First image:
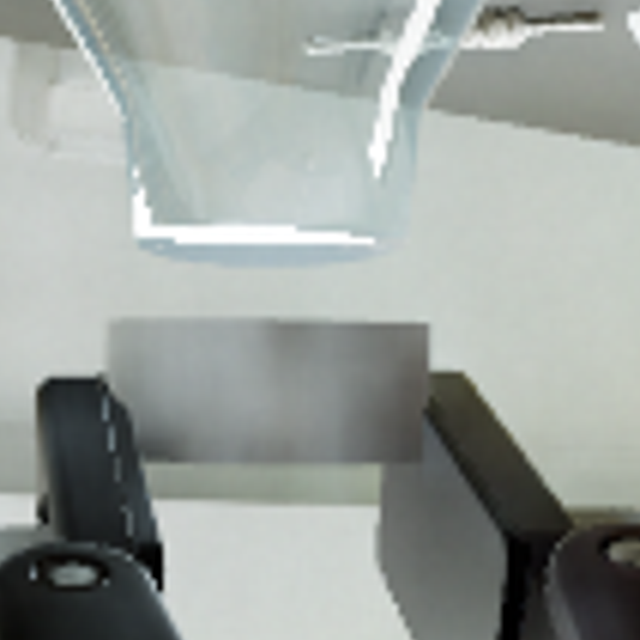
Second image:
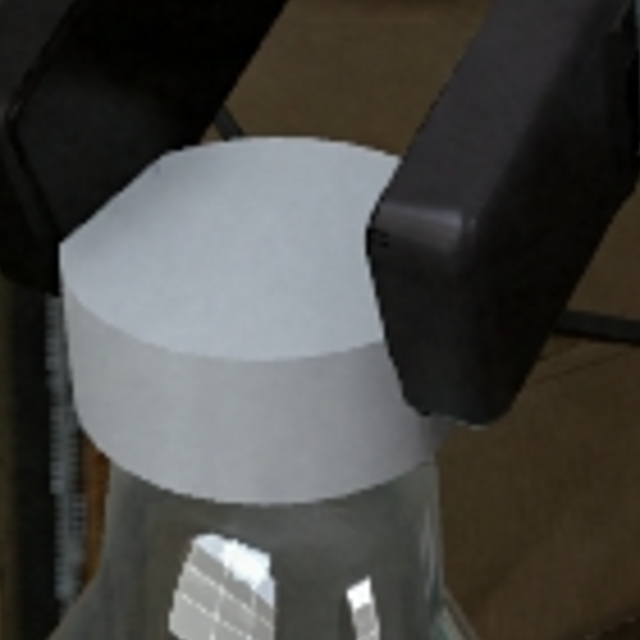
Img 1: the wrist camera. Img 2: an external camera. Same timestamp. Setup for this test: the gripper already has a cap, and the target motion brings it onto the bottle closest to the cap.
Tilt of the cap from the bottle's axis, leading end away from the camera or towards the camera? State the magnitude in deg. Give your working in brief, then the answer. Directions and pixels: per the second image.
Leading end at (271, 380)
10 mm back along its center line: (268, 265)
If it were straight, that would be at (276, 257)
The difference has a component of 6.9 px towards the camera
At about 6.08 px/mm, that's 6.9 / 6.08 = 1.1 mm
Its tail end leans asin(1.1 / 10) = 6° that way, so its leading end points away from the camera
=> 6 deg away
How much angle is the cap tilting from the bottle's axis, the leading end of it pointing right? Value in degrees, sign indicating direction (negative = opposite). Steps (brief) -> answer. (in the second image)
Leading end at (271, 380)
10 mm back along its center line: (268, 265)
If it were straight, that would be at (276, 257)
The difference has a component of 6.8 px left
At about 14.01 px/mm, that's 6.8 / 14.01 = 0.5 mm
Its tail end leans asin(0.5 / 10) = 3° that way, so its leading end points right
=> +3
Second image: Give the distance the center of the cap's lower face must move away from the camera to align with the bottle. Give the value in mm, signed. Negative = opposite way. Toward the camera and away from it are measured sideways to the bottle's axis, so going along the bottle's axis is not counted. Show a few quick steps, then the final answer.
The second image: leading end at (271, 380), bottle at (274, 461)
The first image: leading end at (268, 322), bottle at (272, 243)
Let g be the gap along the axis, d the offset away from the second image's camera, and s the offset to the right in the second image
s ≈ -0.4 mm
In the second image it looks 6.0 mm out along the axis: 0.86 g + 0.51 d = 6.0
In the first image it looks 7.1 mm out along the axis: 0.98 g - 0.18 d - 0.06 s = 7.1
Solving: g = 7.2 mm, d = -0.3 mm
=> +0.3
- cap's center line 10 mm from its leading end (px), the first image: (266, 434)
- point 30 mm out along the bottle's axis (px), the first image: (269, 578)
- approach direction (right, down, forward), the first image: [0.03, -0.98, 0.22]
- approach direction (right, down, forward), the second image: [-0.01, 0.81, 0.59]
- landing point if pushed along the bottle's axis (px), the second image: (268, 463)
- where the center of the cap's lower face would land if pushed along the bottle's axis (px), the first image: (268, 244)
